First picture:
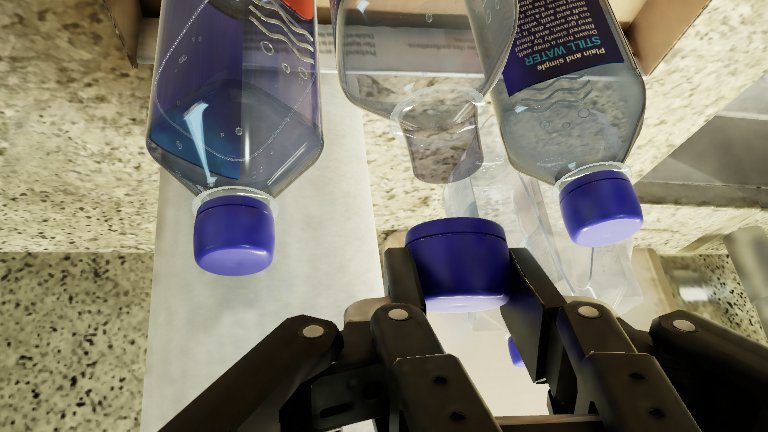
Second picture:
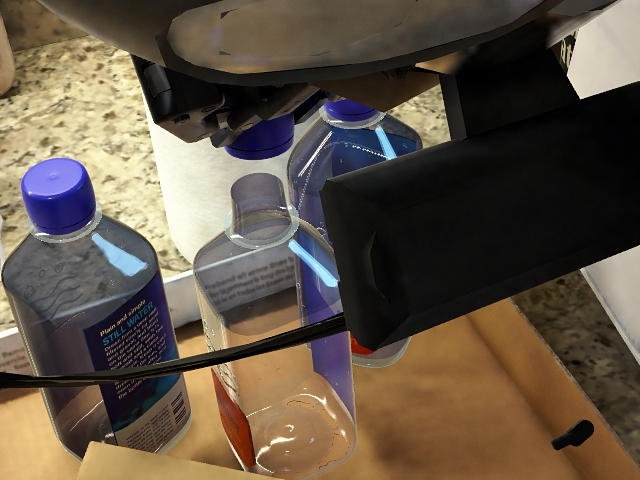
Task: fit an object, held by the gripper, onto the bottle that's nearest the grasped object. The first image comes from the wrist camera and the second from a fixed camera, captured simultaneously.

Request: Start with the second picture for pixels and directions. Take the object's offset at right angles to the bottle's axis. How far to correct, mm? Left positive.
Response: 3.2 mm
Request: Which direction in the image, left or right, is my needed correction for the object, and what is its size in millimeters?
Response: Left, 3.2 mm
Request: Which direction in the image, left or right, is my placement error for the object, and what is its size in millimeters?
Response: Right, 3.2 mm
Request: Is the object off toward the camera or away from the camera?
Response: toward the camera
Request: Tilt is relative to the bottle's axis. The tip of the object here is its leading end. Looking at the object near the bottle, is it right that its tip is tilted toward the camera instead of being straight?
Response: Yes
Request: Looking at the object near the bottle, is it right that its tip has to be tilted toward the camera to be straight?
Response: No
